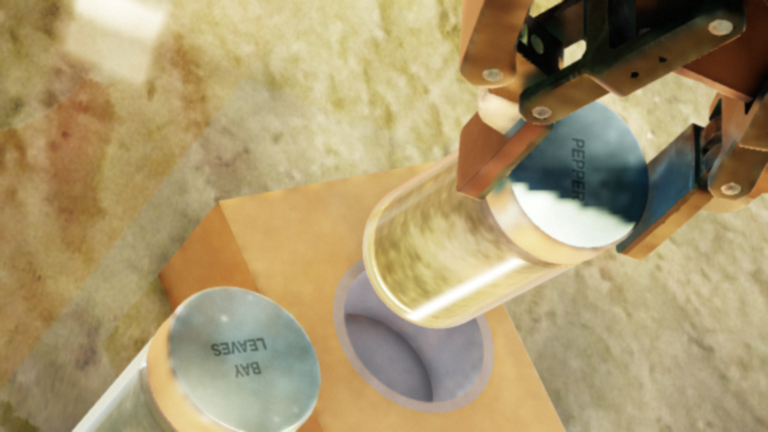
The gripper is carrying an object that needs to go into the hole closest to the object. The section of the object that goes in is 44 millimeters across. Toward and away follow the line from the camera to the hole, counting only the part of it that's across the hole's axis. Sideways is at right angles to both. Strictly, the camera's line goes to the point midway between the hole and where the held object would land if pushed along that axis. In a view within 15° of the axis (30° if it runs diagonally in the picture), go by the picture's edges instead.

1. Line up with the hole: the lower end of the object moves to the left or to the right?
Right
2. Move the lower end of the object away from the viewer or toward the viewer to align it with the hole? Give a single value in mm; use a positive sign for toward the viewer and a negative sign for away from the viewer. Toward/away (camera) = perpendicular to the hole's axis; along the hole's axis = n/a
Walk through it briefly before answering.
Leading end at [427, 257], hole at [414, 331]
Gap along the axis ≈ 12.2 mm
Pushed straight in, it lands at [407, 277]
Its miss has a component of 33.8 px away from the viewer
Scale that way ≈ 2.54 px/mm
Offset = 33.8 / 2.54 = 13.3 mm
=> 13.3
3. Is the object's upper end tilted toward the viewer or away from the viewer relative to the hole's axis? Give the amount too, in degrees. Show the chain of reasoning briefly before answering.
Leading end at [427, 257]
50 mm back along its center line: [505, 212]
If it were straight, that would be at [510, 170]
The difference has a component of 28.7 px toward the viewer
At about 2.56 px/mm, that's 28.7 / 2.56 = 11.2 mm
Its upper end leans asin(11.2 / 50) = 13° that way, so its leading end points away from the viewer
=> 13 degrees toward
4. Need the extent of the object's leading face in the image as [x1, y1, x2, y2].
[360, 188, 491, 328]
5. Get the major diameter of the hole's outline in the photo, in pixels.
158
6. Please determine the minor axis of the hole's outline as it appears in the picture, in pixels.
118
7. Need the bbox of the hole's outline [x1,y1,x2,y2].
[344, 262, 483, 401]
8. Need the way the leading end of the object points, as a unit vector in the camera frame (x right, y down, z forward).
[-0.42, 0.27, 0.87]
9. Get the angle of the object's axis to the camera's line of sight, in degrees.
30
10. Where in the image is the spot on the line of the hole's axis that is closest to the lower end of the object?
[434, 311]
